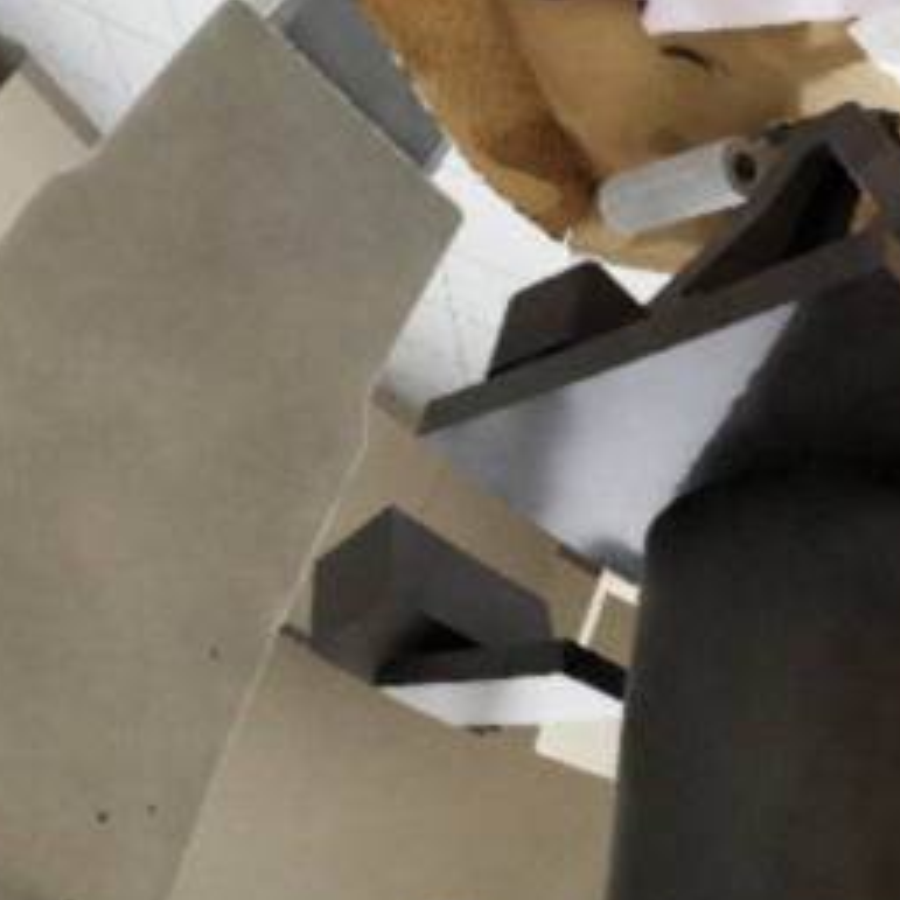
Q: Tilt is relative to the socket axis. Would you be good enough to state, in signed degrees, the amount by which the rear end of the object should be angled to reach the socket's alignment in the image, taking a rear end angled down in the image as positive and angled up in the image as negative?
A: -8°

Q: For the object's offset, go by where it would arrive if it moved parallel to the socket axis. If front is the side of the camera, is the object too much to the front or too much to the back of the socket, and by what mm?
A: Too much to the back, 8 mm.

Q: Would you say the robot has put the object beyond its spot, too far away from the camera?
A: Yes

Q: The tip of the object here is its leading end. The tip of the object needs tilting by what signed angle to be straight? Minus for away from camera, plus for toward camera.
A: +5°

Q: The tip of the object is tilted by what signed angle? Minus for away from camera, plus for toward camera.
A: -5°

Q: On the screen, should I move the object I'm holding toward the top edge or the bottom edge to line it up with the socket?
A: bottom
